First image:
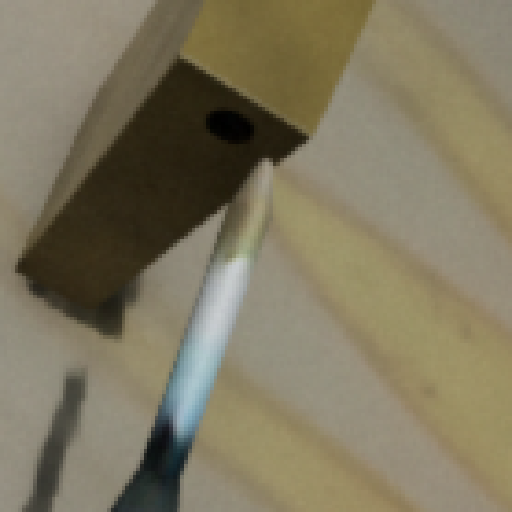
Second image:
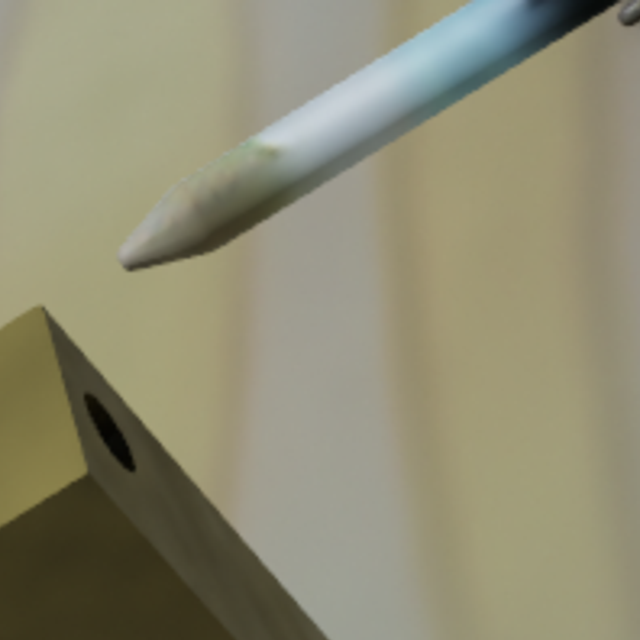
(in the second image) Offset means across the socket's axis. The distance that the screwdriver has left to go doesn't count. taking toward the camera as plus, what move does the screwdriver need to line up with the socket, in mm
-2.4 mm

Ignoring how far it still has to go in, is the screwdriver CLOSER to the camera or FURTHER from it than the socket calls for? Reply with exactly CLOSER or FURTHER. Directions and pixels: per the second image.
CLOSER

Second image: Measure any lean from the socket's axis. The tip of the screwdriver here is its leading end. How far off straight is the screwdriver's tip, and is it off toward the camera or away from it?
12°, toward the camera

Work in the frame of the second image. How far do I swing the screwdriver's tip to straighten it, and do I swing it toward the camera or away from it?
12°, away from the camera

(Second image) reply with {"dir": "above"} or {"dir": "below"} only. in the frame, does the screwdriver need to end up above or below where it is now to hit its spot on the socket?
{"dir": "below"}
